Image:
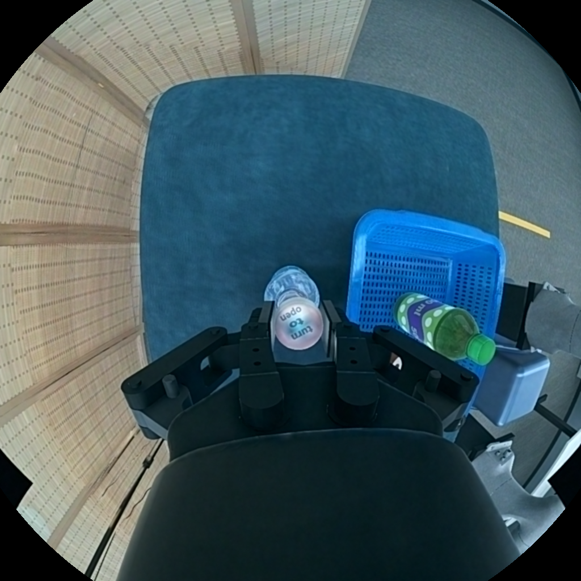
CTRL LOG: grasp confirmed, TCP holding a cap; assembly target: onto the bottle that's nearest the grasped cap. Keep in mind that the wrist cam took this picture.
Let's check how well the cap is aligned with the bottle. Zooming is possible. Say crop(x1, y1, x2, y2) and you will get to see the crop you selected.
crop(230, 270, 330, 370)
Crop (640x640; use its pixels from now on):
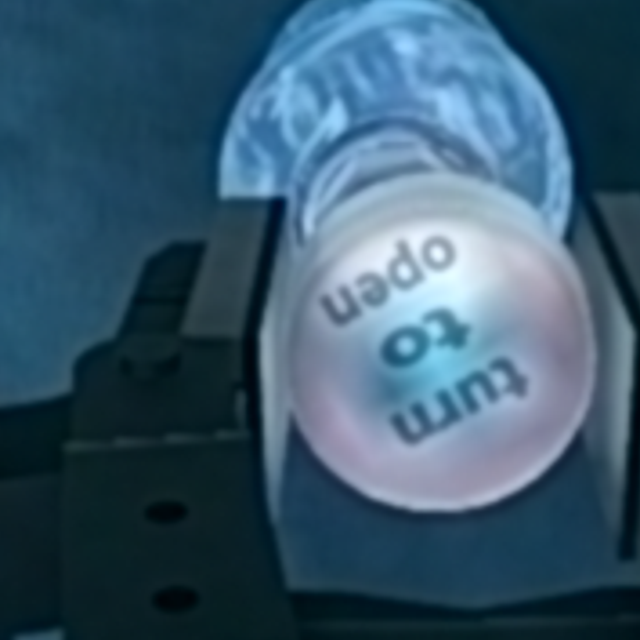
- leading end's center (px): (433, 321)
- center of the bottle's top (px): (400, 245)
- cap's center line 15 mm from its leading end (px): (439, 361)
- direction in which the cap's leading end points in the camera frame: [-0.01, -0.13, 0.99]
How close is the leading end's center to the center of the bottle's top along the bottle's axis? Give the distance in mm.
Can't tell exactly from nearly end-on: probably 51 to 74 mm. A side view would settle it.
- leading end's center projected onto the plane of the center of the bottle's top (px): (415, 194)
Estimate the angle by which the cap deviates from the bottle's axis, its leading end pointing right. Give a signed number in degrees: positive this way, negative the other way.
0
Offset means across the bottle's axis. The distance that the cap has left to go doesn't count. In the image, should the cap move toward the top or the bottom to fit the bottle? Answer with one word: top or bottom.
bottom
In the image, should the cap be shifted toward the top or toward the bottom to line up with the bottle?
Toward the bottom
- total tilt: 2°
